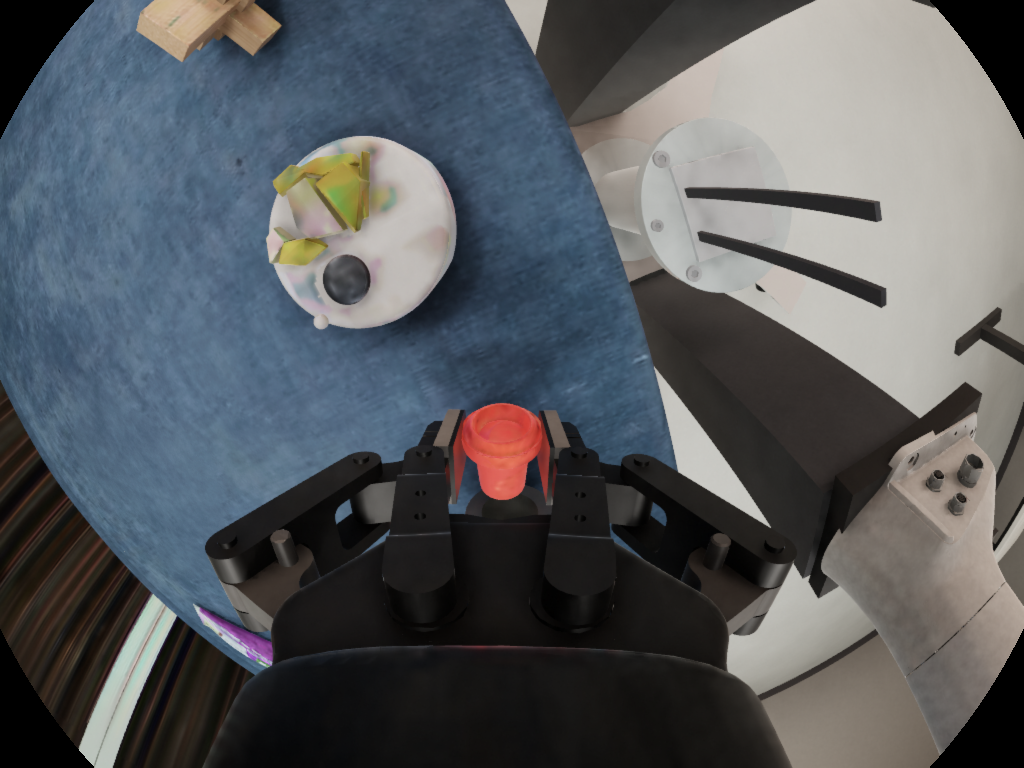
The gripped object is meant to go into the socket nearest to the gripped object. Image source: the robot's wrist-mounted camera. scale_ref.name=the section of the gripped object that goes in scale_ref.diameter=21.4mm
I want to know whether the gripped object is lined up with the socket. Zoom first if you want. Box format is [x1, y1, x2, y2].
[440, 350, 610, 520]
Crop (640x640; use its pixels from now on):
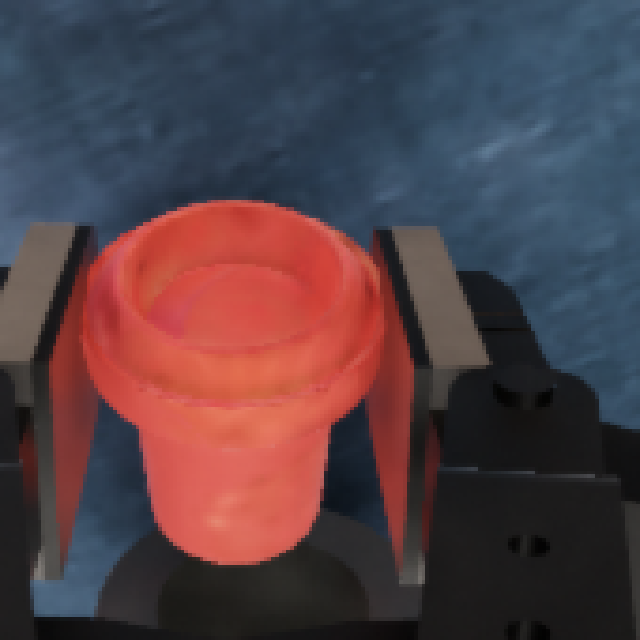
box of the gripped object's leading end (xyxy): [153, 449, 317, 572]
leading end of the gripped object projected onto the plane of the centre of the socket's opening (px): [237, 609]
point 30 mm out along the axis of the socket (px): [262, 415]
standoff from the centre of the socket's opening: 16.6 mm
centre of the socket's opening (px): [263, 608]
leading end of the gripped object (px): [235, 508]
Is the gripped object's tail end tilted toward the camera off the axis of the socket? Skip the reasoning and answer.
yes
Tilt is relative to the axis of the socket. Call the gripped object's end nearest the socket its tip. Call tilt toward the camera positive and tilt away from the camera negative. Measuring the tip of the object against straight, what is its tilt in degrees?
-8°
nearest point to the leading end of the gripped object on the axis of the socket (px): [262, 507]
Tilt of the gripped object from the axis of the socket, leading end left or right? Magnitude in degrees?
0 degrees
